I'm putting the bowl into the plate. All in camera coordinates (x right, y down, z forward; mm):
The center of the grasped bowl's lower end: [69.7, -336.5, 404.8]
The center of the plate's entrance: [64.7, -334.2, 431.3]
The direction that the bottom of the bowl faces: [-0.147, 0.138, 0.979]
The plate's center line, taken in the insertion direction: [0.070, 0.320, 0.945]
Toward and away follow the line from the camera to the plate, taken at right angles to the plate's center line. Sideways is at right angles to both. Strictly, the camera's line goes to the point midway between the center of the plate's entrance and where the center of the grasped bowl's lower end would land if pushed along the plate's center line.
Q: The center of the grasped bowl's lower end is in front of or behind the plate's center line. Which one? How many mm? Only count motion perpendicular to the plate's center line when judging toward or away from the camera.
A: 5.6 mm in front
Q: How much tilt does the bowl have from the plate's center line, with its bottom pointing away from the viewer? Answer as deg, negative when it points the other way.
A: 9
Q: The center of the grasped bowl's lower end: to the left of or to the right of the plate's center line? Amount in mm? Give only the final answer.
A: 7.4 mm right
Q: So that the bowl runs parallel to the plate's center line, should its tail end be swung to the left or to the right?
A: Left
